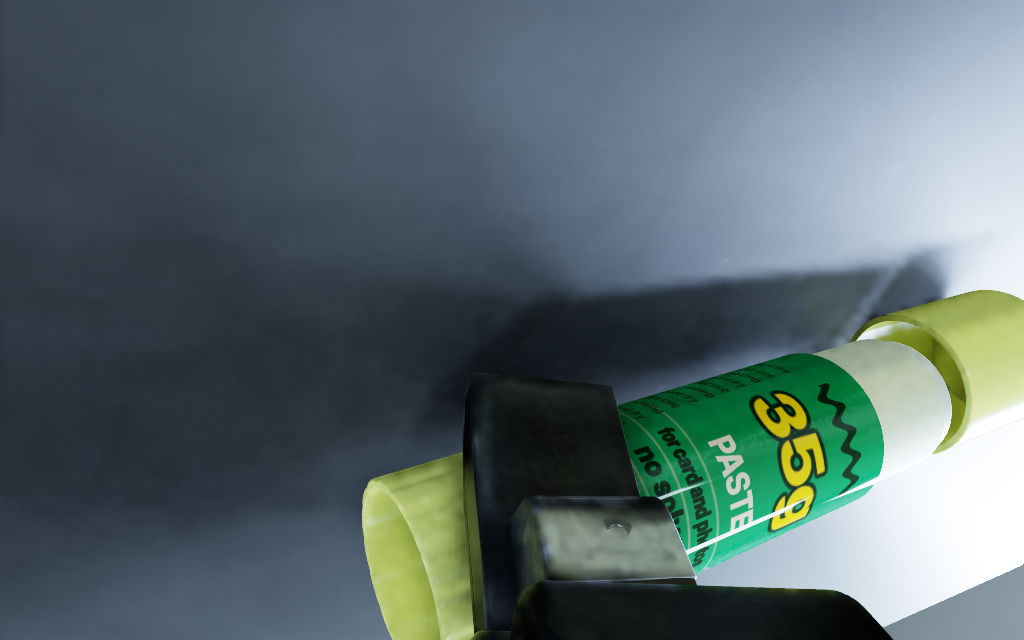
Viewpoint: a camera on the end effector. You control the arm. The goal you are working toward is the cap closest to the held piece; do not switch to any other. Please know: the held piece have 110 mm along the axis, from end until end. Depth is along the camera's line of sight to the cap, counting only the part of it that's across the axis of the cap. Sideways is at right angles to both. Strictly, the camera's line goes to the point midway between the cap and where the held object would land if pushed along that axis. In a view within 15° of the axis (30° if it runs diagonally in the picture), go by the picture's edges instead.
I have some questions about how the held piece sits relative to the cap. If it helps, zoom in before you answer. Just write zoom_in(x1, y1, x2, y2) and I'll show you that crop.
zoom_in(494, 110, 1024, 640)
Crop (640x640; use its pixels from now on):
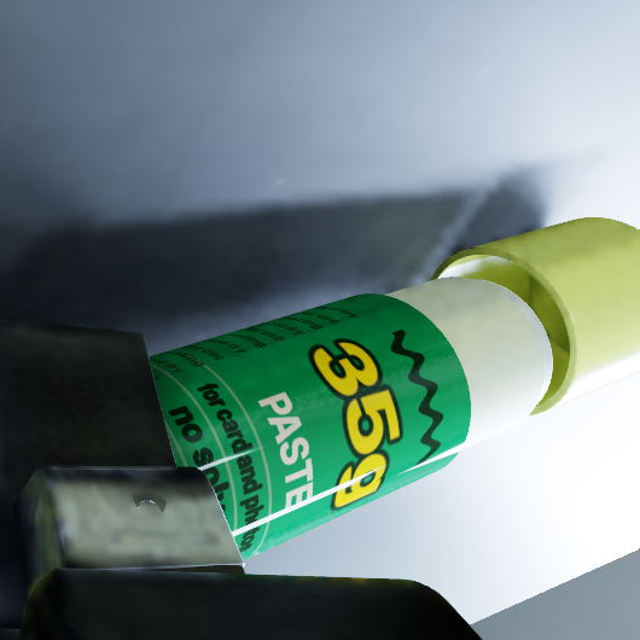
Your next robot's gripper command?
Swing the held piece's rear end 6° to the far side, pivoting on its leading end. Shift the held piece 1.9 mm toward the top of the picture. Then push it straight in.
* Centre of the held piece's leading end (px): (482, 348)
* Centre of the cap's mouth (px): (493, 332)
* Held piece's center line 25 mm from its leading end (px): (385, 384)
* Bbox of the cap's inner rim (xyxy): [428, 255, 569, 409]
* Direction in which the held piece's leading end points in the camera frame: [0.86, -0.18, 0.48]
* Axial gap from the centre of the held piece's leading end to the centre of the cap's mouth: 3.7 mm
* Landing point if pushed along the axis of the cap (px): (497, 342)
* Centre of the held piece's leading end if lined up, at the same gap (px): (478, 337)
